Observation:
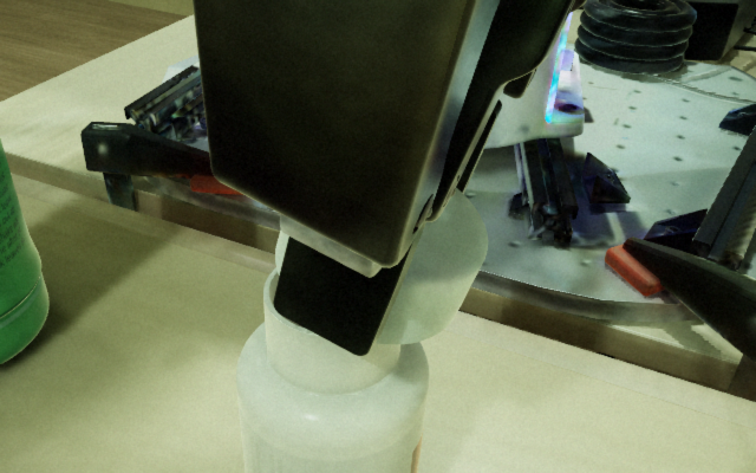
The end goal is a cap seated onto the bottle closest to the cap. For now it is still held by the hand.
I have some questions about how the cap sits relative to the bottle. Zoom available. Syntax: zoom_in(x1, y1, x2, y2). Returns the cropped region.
zoom_in(230, 83, 620, 473)
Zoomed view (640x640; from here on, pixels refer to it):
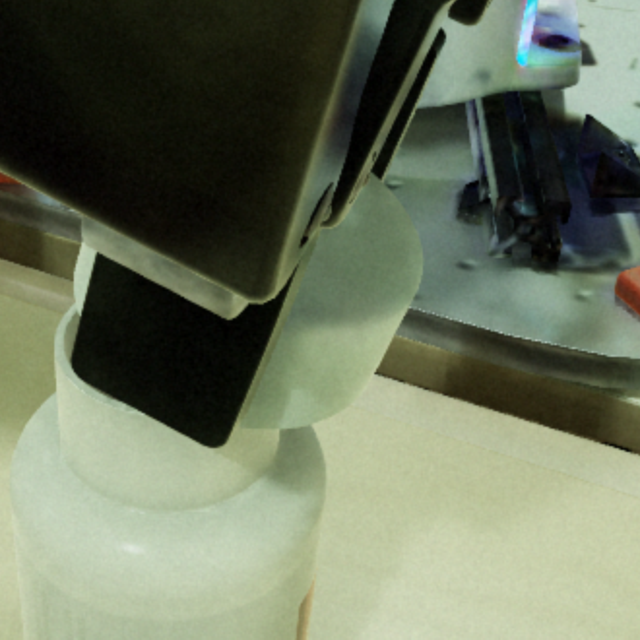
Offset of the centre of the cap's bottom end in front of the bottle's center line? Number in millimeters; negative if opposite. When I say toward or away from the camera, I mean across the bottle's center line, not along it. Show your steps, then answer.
Lower end at (229, 307), bottle at (170, 337)
Gap along the axis ≈ 8.1 mm
Pushed straight on, it lands at (227, 351)
Its miss has a component of 13.4 px toward the viewer
Scale that way ≈ 4.32 px/mm
Offset = 13.4 / 4.32 = 3.1 mm
Answer: 3.1
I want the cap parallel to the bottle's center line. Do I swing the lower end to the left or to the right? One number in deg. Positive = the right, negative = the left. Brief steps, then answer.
Lower end at (229, 307)
10 mm back along its center line: (249, 255)
If it were straight, that would be at (231, 248)
The difference has a component of 17.9 px to the right
At about 7.37 px/mm, that's 17.9 / 7.37 = 2.4 mm
Its top leans asin(2.4 / 10) = 14° that way, so its lower end points to the left
Answer: 14
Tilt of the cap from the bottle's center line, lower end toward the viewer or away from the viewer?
Away
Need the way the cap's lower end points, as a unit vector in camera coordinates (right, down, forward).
[-0.29, 0.74, 0.61]
